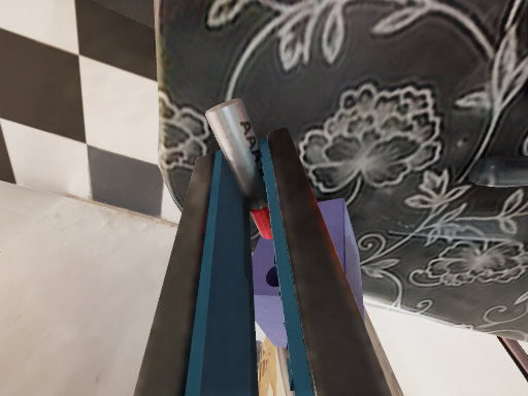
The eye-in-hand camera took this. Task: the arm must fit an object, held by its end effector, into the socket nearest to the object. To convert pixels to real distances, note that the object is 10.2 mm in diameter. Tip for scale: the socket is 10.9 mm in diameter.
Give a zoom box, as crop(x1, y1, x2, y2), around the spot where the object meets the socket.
crop(180, 120, 390, 330)
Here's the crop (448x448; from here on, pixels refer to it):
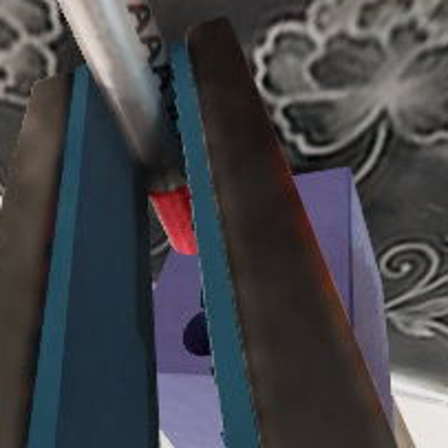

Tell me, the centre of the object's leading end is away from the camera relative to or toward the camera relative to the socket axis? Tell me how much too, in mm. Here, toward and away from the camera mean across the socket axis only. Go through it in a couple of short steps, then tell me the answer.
Leading end at (202, 238), socket at (208, 331)
Gap along the axis ≈ 21.9 mm
Pushed straight in, it lands at (245, 323)
Its miss has a component of 11.7 px toward the camera
Scale that way ≈ 4.06 px/mm
Offset = 11.7 / 4.06 = 2.9 mm
Answer: 2.9 mm toward

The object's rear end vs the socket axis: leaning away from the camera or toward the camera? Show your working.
If it were straight, the object would be seen about 54° from end-on
It's seen about 52° from end-on
Its rear end leans 54 - 52 = 2° toward the camera, so its leading end points away from the camera
Answer: Toward

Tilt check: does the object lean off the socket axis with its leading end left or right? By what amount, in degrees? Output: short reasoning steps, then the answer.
Leading end at (202, 238)
30 mm back along its center line: (134, 75)
If it were straight, that would be at (122, 78)
The difference has a component of 12.0 px right
At about 7.35 px/mm, that's 12.0 / 7.35 = 1.6 mm
Its rear end leans asin(1.6 / 30) = 3° that way, so its leading end points left
Answer: 3° left
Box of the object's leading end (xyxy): [173, 218, 232, 261]
